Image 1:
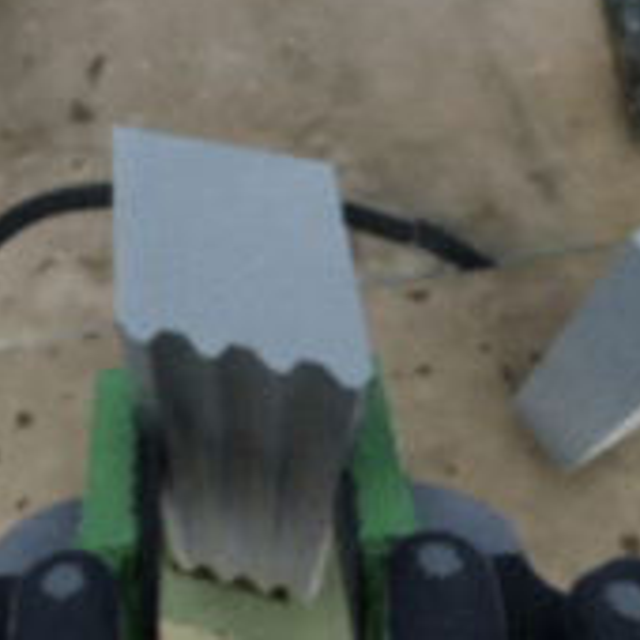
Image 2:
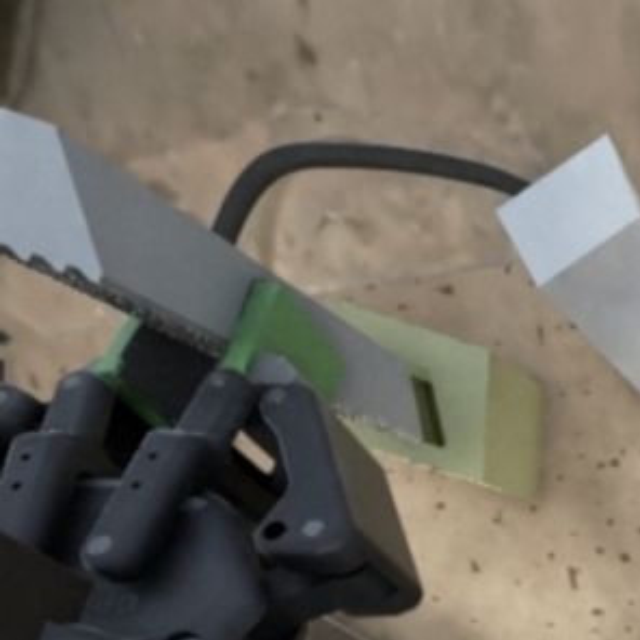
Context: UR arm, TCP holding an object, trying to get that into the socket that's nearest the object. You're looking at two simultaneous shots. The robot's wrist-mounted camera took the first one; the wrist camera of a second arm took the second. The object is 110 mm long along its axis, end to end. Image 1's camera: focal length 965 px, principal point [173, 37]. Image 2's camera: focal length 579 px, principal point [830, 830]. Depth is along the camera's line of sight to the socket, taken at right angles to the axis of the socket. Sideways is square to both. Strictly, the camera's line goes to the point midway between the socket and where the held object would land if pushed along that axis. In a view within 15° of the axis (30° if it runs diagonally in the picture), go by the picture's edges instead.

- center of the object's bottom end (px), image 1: [236, 508]
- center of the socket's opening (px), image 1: [220, 510]
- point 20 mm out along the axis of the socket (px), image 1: [217, 490]
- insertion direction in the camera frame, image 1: [0.07, 0.59, 0.80]
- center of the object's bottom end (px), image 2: [379, 393]
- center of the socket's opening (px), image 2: [403, 399]
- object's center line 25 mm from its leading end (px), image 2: [328, 364]
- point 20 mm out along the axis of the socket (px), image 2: [368, 382]
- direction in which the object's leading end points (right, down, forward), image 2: [0.01, -0.30, 0.96]
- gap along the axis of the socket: 19.5 mm
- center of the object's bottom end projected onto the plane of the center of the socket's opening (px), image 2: [413, 408]
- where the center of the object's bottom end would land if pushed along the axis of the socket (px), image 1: [237, 526]
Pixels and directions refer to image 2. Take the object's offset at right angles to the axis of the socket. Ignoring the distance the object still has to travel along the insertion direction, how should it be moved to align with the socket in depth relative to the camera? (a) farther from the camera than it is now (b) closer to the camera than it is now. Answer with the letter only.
a
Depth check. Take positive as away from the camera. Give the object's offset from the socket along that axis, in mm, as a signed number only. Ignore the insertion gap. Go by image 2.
-4.6
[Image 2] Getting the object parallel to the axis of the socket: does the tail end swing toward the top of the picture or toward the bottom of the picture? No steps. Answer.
down
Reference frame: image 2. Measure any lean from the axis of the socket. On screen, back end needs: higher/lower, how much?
Lower, 4°
